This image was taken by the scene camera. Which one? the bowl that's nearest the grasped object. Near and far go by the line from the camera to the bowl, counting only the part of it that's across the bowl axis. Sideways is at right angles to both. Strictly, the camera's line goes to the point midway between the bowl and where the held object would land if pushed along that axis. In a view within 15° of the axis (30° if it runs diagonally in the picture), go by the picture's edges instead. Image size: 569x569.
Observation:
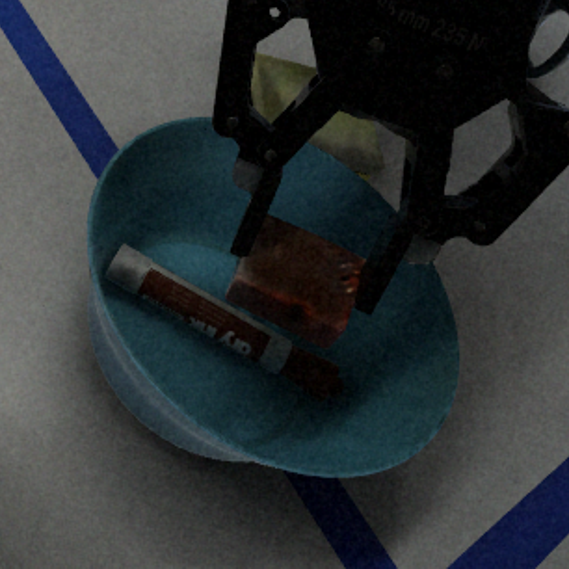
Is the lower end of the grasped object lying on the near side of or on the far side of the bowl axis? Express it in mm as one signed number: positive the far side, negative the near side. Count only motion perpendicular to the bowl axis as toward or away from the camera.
-12.0

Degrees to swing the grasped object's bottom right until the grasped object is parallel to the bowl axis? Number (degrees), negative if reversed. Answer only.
-6
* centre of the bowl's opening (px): (280, 268)
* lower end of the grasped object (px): (290, 290)
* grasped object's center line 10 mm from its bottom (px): (300, 275)
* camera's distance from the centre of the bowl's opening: 36.9 cm
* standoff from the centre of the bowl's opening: 6.3 mm
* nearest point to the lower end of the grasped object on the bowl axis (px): (287, 260)
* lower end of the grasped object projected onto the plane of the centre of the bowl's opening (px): (283, 298)
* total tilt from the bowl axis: 6°
